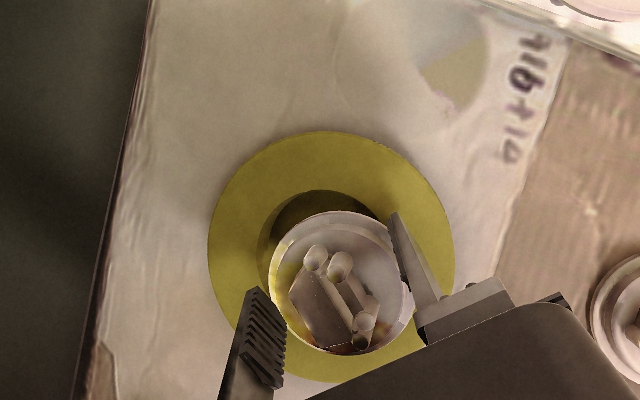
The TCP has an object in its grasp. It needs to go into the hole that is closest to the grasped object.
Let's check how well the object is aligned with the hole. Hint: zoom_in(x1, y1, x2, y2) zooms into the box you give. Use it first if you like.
zoom_in(220, 50, 570, 400)
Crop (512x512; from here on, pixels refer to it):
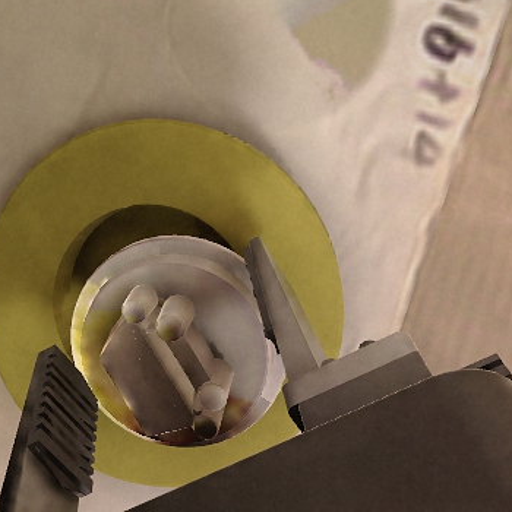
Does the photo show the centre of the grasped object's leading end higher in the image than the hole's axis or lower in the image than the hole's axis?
Lower
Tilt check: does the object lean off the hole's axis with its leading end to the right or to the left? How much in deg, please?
Left, 3.1°
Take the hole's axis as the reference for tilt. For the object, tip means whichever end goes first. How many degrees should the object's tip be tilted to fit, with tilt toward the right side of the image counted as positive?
3.1°
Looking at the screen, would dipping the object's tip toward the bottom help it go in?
Yes
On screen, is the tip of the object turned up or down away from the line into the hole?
up
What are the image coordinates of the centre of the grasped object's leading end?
(178, 340)
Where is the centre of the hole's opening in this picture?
(149, 307)
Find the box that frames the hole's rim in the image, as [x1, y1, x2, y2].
[52, 204, 253, 407]
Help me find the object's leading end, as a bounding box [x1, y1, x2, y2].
[74, 234, 288, 440]
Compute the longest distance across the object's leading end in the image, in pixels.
218 px
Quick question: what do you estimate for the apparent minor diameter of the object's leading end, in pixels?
201 px
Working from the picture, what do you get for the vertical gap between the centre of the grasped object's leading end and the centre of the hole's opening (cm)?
1.96 cm
